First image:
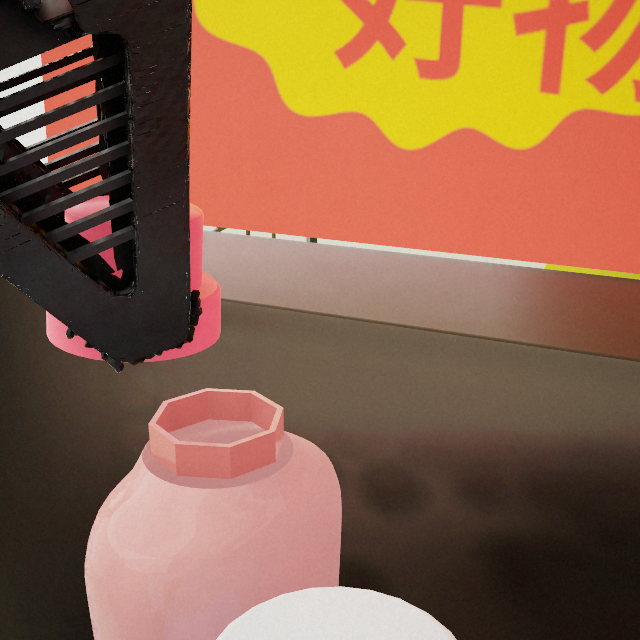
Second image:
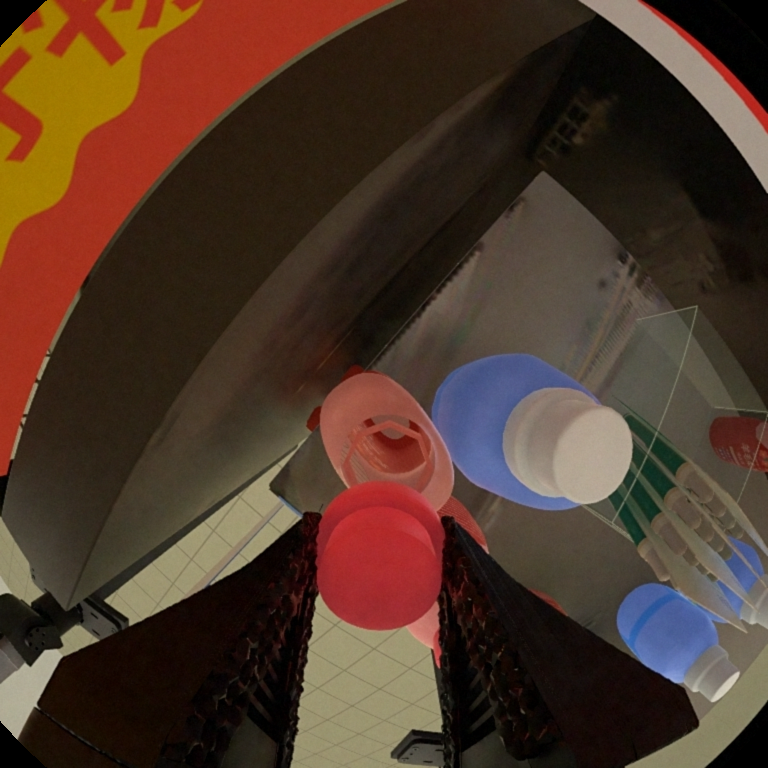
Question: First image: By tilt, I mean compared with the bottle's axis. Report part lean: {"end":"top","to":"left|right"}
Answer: {"end":"top","to":"right"}

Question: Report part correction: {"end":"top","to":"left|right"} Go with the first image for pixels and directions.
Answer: {"end":"top","to":"left"}

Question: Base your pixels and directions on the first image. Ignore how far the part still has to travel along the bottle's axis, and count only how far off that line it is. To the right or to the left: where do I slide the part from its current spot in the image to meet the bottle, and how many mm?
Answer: To the right, 17 mm

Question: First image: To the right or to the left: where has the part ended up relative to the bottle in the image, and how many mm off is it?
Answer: To the left, 17 mm
